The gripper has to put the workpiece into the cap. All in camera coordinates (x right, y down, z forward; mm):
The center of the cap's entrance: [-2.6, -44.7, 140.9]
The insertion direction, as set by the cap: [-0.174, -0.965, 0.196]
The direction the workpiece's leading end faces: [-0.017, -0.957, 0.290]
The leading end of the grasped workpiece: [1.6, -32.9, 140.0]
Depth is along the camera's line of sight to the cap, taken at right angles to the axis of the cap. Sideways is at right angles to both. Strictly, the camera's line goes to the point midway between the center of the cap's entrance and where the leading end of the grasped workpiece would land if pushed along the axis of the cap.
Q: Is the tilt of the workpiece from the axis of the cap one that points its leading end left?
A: No

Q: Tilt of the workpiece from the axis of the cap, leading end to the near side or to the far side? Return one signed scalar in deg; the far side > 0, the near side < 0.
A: 6

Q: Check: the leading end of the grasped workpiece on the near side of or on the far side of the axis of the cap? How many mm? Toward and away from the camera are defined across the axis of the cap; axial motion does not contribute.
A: Far side, 1.6 mm

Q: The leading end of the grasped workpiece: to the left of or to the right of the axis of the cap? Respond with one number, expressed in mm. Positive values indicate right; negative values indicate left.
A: 2.0
